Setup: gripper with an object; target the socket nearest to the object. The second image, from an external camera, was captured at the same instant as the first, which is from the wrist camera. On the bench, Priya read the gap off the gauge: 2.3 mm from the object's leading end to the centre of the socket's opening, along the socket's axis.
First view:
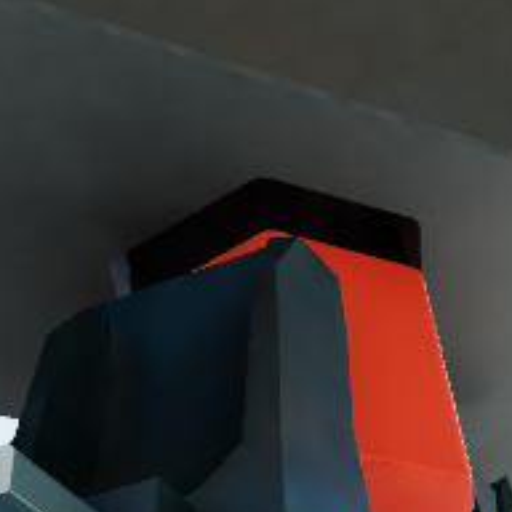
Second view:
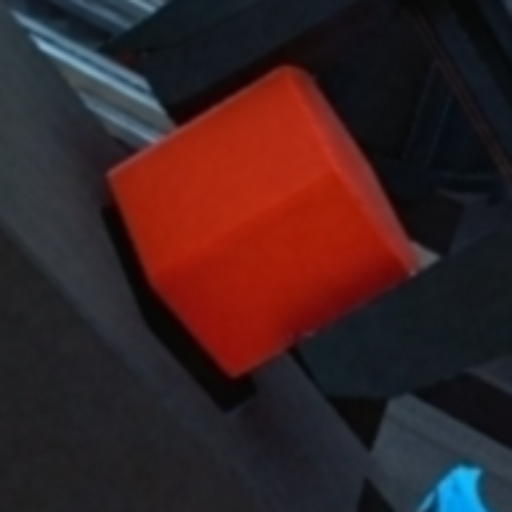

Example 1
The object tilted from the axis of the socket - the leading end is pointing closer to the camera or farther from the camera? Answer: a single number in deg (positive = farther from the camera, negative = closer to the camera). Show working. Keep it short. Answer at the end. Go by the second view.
If it were straight, the object would be seen about 76° from end-on
It's seen about 75° from end-on
Its rear end leans 76 - 75 = 1° closer to the camera, so its leading end points farther from the camera
So: 1

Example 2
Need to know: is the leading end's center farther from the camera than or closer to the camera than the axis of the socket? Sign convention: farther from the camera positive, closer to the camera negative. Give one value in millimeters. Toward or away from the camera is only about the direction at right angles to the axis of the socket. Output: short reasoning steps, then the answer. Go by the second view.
The second view: leading end at (184,269), socket at (182,304)
The first view: leading end at (281,346), socket at (274,302)
Let g be the gap along the axis, d the offset away from the second view's camera, and s the offset downward in the second view
s ≈ -3.8 mm
In the second view it looks 2.8 mm out along the axis: 0.96 g + 0.27 d = 2.8
In the first view it looks 0.1 mm across the axis (right is positive): -0.85 d - 0.52 s = 0.1
Solving: g = 2.3 mm, d = 2.2 mm
So: 2.2

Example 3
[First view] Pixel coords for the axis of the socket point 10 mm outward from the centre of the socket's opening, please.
(285,377)

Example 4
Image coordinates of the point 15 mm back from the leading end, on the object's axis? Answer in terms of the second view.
(281,211)

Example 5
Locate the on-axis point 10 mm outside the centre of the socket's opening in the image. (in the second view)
(246,265)

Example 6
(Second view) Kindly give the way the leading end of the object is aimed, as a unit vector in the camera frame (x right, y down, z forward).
[-0.86, 0.50, 0.10]

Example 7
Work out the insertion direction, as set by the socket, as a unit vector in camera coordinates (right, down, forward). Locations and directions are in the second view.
[-0.86, 0.51, 0.08]

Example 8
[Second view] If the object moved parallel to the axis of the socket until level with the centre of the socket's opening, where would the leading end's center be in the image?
(170,277)

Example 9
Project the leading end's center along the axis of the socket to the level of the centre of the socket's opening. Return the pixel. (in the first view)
(279,329)
